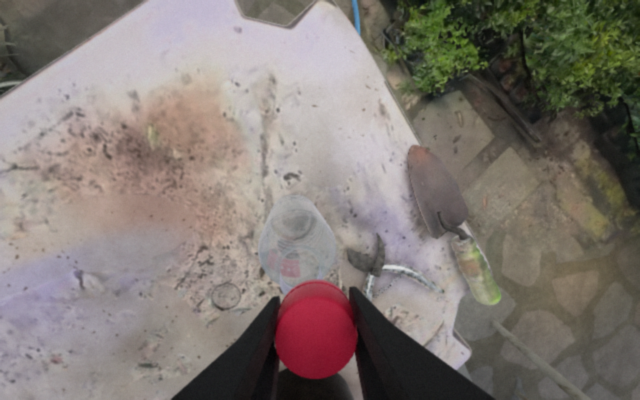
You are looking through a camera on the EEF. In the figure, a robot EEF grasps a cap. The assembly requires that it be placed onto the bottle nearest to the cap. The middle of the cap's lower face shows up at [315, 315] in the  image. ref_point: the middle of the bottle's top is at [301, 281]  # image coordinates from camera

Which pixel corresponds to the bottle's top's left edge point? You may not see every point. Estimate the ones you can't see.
[279, 285]
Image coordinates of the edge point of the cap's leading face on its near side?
[310, 279]
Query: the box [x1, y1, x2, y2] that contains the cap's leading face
[279, 279, 351, 350]
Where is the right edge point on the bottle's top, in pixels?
[322, 276]
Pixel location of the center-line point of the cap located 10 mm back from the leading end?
[315, 327]
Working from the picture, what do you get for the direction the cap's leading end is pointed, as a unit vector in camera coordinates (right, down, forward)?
[-0.02, -0.02, 1.00]
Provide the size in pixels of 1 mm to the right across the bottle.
1.7
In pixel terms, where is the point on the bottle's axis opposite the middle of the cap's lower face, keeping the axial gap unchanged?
[305, 316]
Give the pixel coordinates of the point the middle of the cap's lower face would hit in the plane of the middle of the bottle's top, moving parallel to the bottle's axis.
[309, 279]
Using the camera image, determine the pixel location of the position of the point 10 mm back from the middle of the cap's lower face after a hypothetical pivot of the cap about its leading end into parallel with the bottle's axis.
[318, 330]
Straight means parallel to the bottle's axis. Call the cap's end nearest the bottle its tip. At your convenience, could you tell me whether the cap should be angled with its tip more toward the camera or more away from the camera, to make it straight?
Toward
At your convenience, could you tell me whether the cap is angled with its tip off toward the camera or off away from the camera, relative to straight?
Away
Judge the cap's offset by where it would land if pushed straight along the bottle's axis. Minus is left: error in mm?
4.5 mm
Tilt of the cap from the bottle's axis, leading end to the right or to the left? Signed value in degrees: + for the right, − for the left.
5
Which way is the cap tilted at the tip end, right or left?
Right
